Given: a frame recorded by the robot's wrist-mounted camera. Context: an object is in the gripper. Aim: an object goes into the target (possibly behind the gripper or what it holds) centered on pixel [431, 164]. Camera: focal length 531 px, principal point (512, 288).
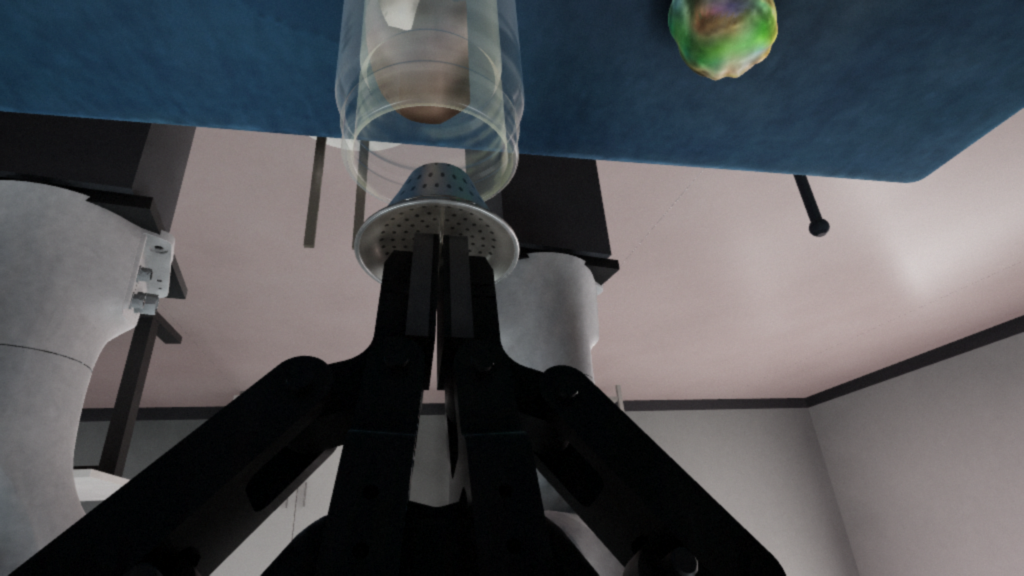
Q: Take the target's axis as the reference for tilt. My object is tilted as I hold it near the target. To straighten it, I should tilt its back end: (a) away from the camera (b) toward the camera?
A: a
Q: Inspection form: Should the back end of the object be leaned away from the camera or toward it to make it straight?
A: The back end should be leaned 7° away from the camera.
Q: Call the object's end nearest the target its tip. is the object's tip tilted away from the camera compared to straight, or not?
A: yes
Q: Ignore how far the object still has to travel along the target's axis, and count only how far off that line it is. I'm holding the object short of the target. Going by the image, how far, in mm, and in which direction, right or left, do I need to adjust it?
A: 2 mm, left
